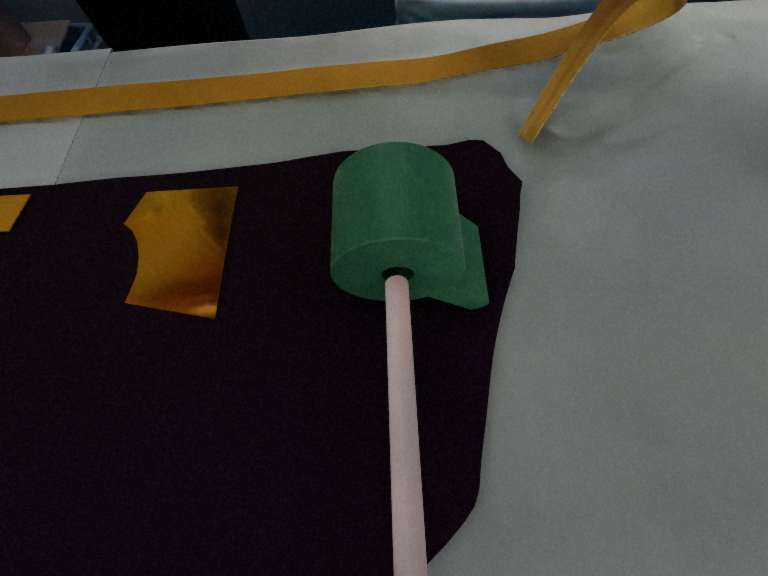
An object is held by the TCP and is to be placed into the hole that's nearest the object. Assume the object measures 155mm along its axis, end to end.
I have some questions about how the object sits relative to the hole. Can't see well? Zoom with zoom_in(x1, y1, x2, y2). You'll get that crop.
zoom_in(330, 240, 440, 350)
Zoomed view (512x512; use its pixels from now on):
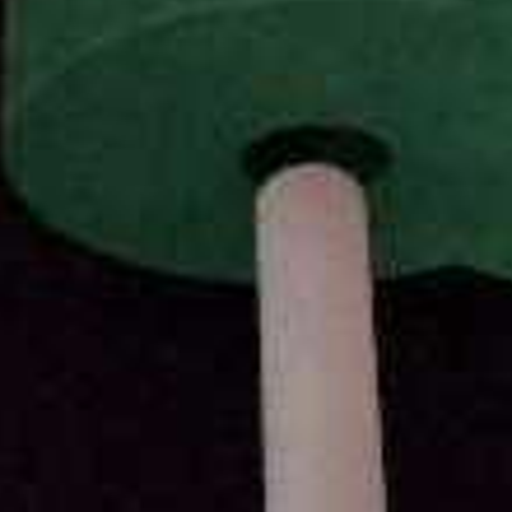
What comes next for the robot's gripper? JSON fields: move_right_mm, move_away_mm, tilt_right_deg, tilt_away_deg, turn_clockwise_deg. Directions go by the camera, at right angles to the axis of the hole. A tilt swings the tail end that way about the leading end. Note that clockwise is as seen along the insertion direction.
{"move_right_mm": 0.5, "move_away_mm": -0.1, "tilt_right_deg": 0, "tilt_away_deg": 7, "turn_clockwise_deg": 0}
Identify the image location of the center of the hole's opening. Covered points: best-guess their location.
[314, 161]
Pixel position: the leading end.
[310, 188]
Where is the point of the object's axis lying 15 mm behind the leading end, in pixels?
[317, 353]
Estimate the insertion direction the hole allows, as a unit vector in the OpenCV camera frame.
[-0.03, -0.90, 0.43]
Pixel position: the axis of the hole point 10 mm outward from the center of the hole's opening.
[320, 275]
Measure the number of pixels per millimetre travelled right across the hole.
12.5
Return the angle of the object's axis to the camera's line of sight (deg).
56
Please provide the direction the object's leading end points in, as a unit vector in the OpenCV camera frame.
[-0.02, -0.84, 0.54]
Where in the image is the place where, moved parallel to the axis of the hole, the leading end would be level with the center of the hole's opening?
[308, 162]
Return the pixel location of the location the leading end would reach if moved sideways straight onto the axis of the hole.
[316, 187]
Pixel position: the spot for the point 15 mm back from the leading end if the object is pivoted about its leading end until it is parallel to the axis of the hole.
[317, 364]
